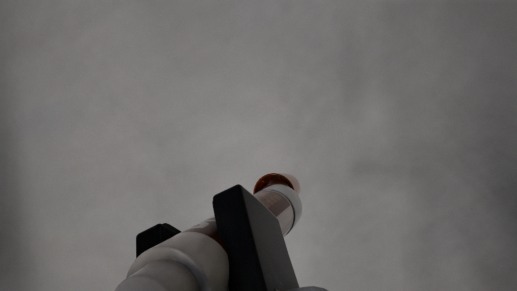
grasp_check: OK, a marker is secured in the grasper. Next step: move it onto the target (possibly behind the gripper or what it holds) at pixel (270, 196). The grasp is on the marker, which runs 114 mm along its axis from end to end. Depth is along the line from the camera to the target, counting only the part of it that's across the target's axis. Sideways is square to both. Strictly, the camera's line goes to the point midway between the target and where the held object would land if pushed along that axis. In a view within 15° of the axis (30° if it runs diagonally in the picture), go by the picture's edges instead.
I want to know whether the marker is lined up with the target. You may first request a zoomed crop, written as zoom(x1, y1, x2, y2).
zoom(250, 140, 350, 240)
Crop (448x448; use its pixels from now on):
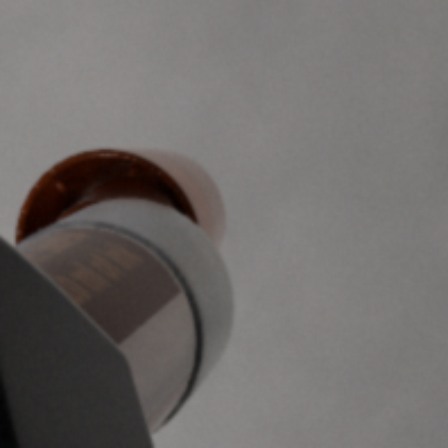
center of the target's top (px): [92, 252]
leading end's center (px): [131, 302]
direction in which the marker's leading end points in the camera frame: [0.26, -0.03, 0.97]
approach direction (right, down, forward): [0.27, -0.01, 0.96]
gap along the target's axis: 10.0 mm
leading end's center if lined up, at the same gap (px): [65, 266]
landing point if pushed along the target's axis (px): [155, 285]

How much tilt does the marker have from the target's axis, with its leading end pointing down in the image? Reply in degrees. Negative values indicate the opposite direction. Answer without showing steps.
-1

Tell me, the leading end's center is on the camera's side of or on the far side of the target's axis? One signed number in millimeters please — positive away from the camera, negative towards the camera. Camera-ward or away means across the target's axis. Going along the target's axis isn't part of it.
-3.5

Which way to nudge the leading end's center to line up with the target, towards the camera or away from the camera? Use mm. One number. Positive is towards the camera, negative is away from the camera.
-3.5

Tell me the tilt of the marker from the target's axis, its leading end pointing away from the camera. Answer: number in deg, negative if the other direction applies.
0
